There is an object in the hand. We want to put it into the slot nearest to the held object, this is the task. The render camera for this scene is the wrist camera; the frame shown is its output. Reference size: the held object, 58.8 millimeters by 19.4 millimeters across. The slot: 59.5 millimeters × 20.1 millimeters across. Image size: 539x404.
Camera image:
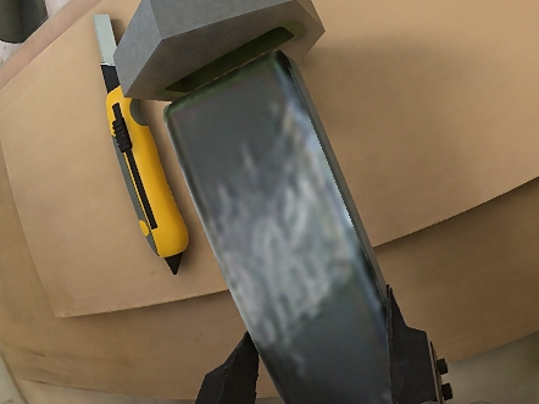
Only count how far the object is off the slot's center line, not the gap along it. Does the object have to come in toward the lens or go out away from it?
out

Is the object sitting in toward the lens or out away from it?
in

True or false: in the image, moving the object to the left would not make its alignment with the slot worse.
False
